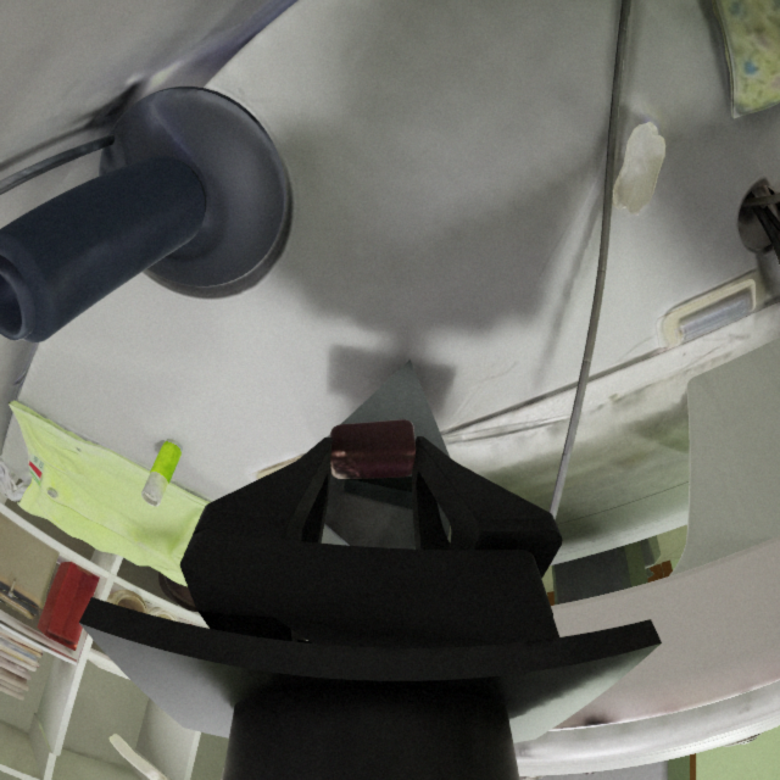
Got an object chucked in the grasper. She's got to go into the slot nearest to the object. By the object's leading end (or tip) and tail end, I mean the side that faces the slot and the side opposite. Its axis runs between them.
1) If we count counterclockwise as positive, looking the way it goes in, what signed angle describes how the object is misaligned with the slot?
13°

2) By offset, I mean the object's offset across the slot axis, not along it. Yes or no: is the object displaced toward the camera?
No

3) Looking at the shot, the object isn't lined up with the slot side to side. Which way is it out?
Left

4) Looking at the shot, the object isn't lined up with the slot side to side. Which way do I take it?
Right

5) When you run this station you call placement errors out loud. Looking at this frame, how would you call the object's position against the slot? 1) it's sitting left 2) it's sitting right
1

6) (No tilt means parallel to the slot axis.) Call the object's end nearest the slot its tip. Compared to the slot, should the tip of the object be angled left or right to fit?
Left.

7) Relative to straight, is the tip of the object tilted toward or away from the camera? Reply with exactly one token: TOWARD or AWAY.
AWAY

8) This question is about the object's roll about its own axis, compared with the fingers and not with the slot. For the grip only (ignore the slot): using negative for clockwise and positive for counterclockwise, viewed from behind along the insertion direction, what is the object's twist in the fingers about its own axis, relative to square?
4°
